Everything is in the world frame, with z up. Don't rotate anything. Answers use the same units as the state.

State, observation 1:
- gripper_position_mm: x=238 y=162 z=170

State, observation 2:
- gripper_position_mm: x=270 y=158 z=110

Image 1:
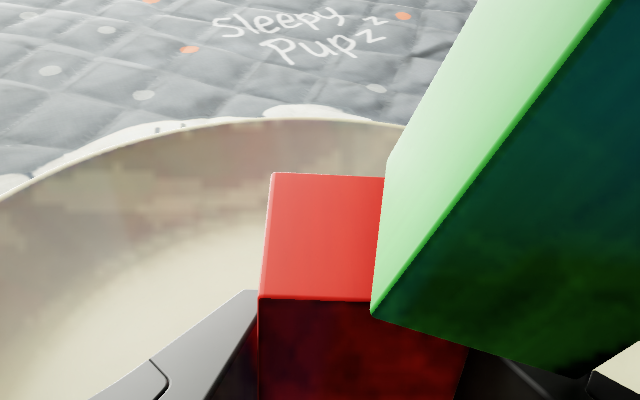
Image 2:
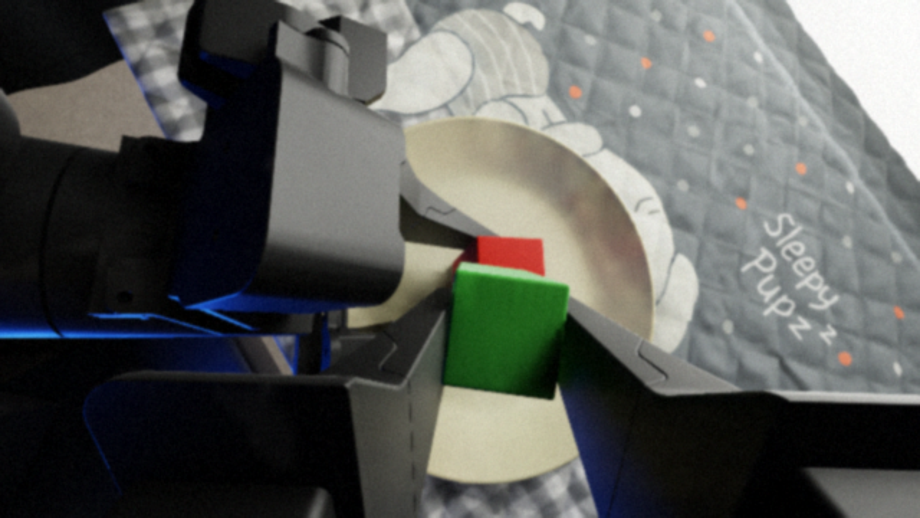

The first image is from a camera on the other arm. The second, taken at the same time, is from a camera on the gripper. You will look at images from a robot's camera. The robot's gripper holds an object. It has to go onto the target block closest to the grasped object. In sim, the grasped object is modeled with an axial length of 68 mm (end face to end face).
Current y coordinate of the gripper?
158
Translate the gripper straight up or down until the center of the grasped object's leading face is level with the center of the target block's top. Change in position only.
x=0 y=0 z=-6
